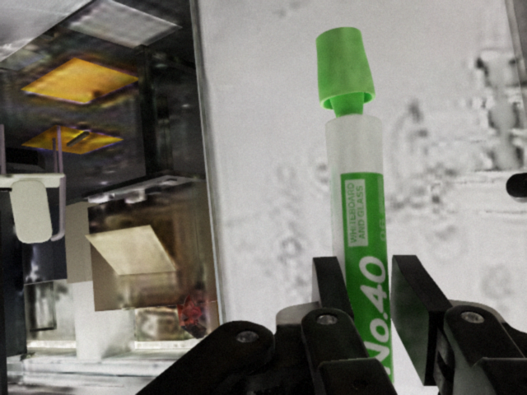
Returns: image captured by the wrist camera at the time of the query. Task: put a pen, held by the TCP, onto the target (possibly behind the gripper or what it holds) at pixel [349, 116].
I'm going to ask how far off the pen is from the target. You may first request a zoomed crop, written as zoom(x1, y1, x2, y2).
zoom(290, 50, 440, 200)
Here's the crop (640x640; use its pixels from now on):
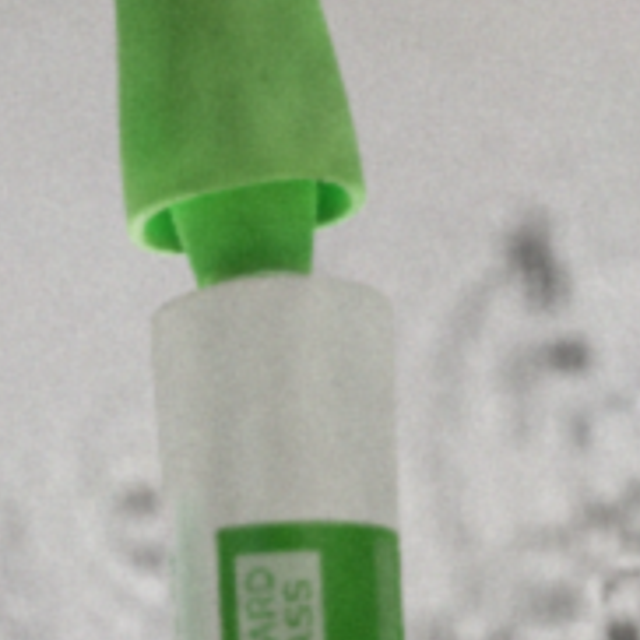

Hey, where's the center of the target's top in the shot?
[255, 284]

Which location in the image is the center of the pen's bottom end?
[269, 309]

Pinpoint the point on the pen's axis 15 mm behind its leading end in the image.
[279, 501]

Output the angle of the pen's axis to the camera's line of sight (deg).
73.8 deg

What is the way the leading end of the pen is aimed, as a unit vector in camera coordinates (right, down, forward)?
[-0.02, -0.99, 0.15]

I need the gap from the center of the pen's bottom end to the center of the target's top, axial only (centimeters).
0.3 cm

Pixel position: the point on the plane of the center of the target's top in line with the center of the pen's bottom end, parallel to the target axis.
[264, 274]

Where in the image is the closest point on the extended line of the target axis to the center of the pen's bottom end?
[260, 319]

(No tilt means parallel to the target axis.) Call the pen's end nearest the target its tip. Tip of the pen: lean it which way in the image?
Left

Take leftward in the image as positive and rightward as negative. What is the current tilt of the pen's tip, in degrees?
-4.8°

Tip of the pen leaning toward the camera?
No

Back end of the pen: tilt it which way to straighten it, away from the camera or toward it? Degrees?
Away from the camera, 1.8°

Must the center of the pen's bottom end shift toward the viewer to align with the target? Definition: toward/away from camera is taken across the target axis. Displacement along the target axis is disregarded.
no

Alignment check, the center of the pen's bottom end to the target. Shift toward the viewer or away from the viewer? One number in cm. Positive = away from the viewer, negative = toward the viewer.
0.3
